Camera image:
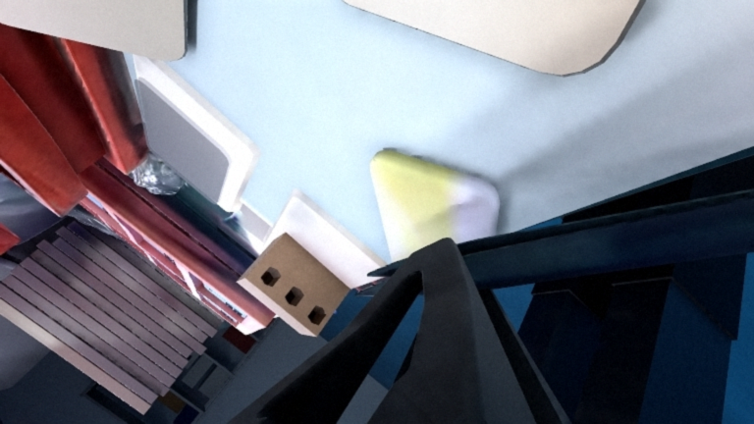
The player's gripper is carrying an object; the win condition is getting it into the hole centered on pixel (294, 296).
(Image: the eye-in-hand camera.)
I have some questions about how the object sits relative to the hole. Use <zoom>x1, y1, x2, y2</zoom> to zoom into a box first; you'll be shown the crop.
<zoom>180, 204, 400, 424</zoom>
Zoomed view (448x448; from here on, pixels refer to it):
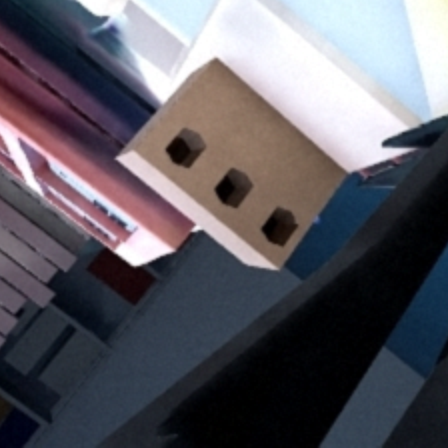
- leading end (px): x=371, y=163
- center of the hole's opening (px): x=234, y=188
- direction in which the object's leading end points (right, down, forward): [-0.64, 0.24, 0.73]
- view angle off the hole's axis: 15.9°
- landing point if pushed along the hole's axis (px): x=184, y=189
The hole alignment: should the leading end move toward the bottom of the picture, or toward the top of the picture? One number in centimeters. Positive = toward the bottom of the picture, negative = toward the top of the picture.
-0.07
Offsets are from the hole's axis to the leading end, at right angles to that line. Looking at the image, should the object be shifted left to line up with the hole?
No
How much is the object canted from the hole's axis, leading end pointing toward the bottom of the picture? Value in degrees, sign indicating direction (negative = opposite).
2.7
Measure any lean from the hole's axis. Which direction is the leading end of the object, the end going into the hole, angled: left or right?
left
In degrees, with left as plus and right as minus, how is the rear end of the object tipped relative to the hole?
-12.1°
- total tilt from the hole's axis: 12.4°
